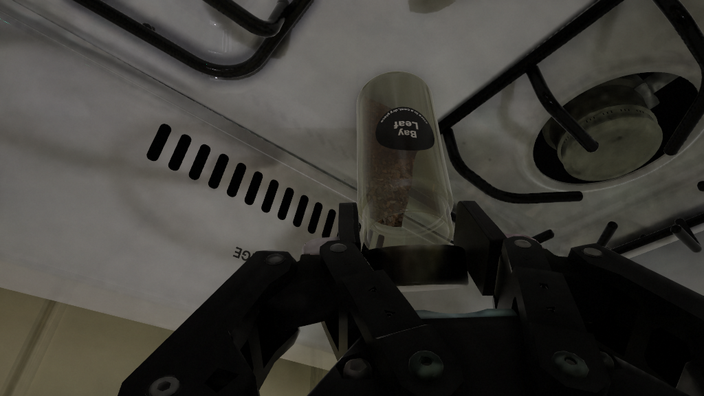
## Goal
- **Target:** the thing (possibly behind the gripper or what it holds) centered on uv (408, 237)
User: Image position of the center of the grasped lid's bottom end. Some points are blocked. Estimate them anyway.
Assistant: (408, 252)

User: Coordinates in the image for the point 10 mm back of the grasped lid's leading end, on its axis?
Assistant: (410, 278)

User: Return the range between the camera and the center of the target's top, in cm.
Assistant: 17.6 cm

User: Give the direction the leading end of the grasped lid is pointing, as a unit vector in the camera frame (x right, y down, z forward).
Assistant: [-0.04, -0.96, 0.27]

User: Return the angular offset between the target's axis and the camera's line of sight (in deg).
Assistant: 57

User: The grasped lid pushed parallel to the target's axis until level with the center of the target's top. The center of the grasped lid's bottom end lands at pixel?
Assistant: (406, 231)

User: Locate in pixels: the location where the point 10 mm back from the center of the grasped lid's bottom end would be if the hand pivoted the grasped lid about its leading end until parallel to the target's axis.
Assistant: (410, 275)

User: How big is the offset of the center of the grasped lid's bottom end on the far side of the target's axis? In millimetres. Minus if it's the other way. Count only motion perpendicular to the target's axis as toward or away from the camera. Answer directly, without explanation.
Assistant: -4.4

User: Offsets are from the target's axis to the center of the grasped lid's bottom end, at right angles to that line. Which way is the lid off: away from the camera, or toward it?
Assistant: toward

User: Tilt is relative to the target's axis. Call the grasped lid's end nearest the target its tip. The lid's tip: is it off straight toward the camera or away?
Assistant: Toward, by 23°.

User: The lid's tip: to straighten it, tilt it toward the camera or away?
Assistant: Away, by 23°.
